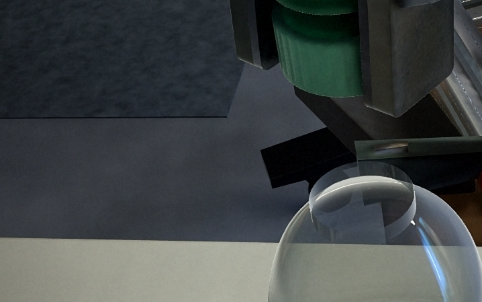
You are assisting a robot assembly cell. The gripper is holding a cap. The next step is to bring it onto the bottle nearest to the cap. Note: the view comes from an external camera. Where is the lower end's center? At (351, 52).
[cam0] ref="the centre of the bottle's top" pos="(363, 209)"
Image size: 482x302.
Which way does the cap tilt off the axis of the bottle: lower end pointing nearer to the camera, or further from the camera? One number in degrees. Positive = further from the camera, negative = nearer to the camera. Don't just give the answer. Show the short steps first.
Lower end at (351, 52)
10 mm back along its center line: (345, 11)
If it were straight, that would be at (346, 11)
The difference has a component of 0.2 px nearer to the camera
At about 2.79 px/mm, that's 0.2 / 2.79 = 0.1 mm
Its rear end leans asin(0.1 / 10) = 1° that way, so its lower end points further from the camera
Answer: +1
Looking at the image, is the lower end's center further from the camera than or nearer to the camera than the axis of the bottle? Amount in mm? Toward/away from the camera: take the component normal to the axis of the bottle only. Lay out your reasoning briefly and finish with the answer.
Lower end at (351, 52), bottle at (363, 209)
Gap along the axis ≈ 37.8 mm
Pushed straight on, it lands at (371, 190)
Its miss has a component of 17.7 px further from the camera
Scale that way ≈ 3.0 px/mm
Offset = 17.7 / 3.0 = 5.9 mm
Answer: Further, 5.9 mm
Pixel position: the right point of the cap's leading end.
(424, 41)
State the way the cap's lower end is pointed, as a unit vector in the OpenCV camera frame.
[0.14, 0.73, 0.67]
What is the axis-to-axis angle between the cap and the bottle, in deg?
1°
